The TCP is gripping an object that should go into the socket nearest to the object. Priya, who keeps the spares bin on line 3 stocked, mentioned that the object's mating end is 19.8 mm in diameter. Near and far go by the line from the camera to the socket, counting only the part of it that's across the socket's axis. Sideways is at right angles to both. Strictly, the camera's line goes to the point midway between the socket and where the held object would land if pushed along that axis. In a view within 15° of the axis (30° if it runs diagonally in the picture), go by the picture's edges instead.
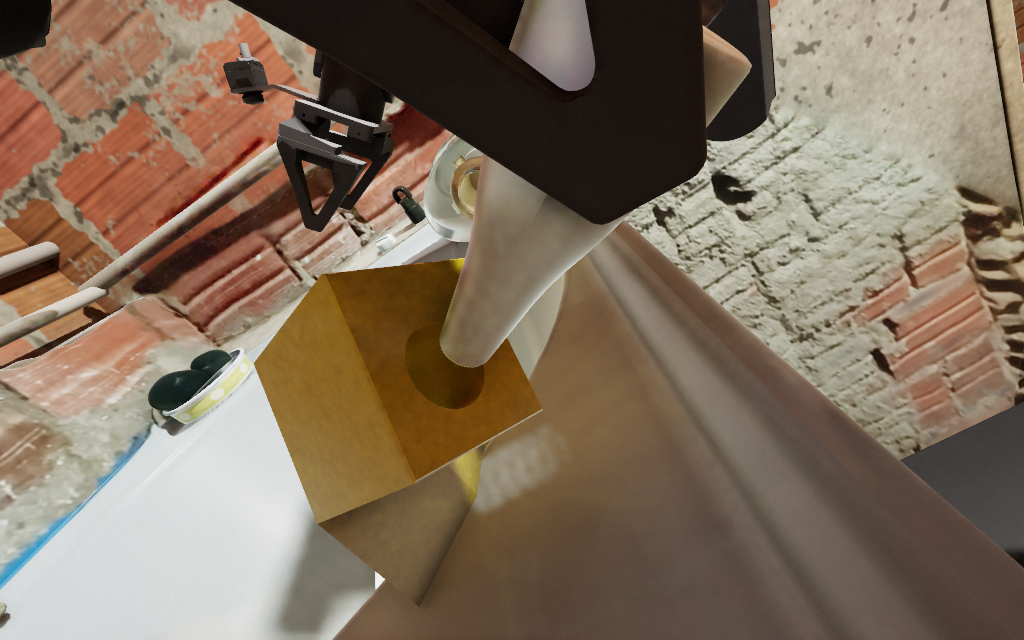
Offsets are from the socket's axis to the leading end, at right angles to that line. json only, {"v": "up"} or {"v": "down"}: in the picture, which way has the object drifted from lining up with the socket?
{"v": "up"}
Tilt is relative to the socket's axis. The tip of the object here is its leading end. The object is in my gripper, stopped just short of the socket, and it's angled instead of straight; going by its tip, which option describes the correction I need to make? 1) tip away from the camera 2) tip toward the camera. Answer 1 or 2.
2
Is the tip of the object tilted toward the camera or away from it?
away
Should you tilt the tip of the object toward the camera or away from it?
toward
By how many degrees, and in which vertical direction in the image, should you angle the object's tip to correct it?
18° up
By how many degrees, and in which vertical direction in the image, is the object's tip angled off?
18° down
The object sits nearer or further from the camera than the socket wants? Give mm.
Further, 3.1 mm.
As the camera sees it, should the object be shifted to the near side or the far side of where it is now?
the near side
